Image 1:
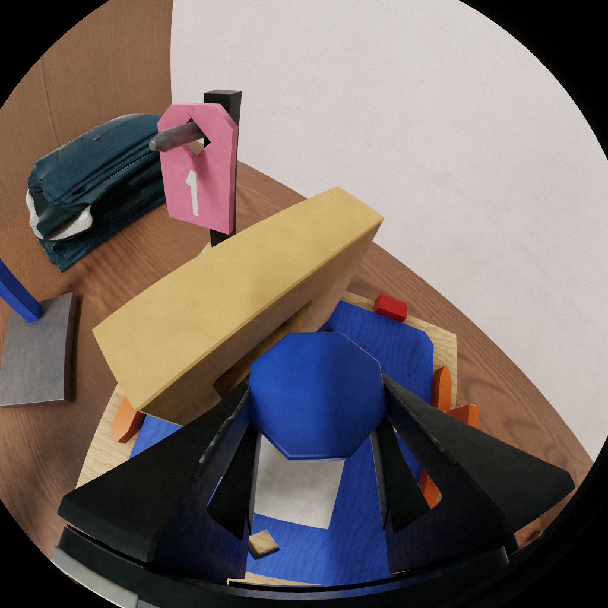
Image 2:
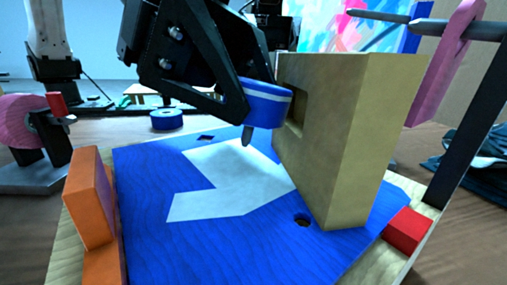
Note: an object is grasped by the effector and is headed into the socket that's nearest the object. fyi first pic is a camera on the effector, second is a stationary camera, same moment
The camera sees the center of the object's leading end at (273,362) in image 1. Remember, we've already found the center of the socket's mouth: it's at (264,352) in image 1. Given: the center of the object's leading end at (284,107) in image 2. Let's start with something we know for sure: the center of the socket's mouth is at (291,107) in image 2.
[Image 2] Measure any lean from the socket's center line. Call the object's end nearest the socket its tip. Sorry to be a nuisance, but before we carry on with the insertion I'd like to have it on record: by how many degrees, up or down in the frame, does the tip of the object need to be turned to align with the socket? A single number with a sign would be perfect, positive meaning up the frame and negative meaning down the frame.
+12°
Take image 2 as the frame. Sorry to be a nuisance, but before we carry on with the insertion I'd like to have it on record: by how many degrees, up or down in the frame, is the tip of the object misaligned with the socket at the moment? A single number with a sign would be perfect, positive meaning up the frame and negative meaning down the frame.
-12°
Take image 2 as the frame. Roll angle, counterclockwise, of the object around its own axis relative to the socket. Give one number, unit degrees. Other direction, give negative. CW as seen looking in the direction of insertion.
3
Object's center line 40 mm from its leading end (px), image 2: (230,95)
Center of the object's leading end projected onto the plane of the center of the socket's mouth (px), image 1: (264,353)
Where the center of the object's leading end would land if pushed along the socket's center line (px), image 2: (290,107)
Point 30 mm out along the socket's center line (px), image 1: (321,406)
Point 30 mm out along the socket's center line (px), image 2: (250,107)
